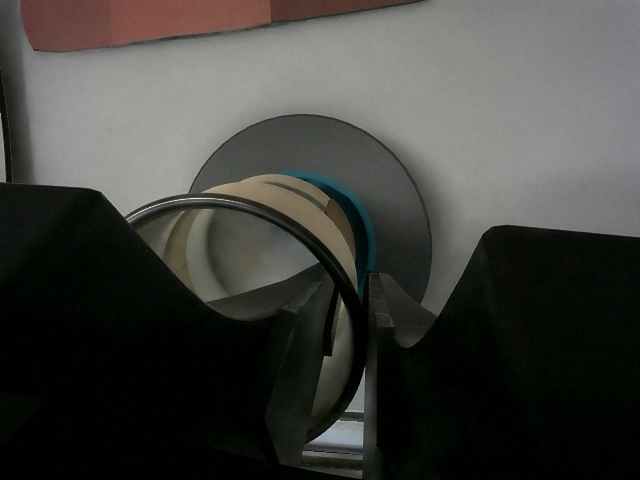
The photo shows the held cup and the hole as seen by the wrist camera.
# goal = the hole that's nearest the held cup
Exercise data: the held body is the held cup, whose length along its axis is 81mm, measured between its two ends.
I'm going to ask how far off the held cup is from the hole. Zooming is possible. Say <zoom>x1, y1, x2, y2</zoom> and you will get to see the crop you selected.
<zoom>150, 90, 470, 410</zoom>
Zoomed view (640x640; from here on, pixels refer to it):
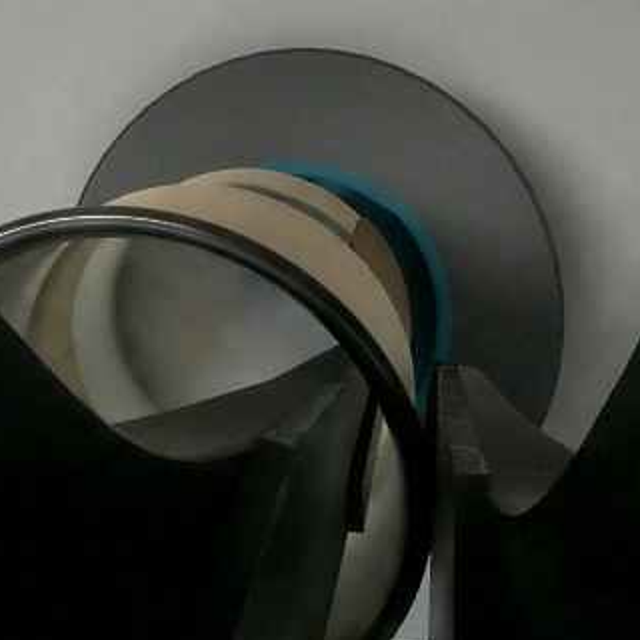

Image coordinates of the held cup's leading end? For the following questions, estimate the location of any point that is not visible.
(256, 315)

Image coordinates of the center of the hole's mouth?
(289, 317)

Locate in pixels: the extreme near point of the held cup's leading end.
(394, 280)

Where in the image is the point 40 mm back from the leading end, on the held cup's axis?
(211, 384)

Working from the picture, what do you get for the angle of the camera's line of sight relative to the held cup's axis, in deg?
21.7 deg

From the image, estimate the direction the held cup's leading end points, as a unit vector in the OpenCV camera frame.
[0.11, -0.29, 0.95]

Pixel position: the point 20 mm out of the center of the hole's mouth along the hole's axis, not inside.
(260, 324)

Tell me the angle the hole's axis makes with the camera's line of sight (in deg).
18.6 deg

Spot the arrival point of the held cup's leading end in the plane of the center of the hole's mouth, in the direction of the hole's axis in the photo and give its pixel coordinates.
(275, 311)

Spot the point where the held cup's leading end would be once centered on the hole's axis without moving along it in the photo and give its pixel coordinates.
(271, 321)

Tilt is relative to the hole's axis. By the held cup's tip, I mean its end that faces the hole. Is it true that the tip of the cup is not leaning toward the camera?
Yes

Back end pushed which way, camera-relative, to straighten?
Away from the camera.

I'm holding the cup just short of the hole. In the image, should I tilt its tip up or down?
Down

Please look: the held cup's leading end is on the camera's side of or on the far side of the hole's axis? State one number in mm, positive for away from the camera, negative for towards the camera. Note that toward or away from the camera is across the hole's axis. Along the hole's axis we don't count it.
+3.2

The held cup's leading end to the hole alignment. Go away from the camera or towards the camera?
Towards

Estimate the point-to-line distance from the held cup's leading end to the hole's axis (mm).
3.9 mm
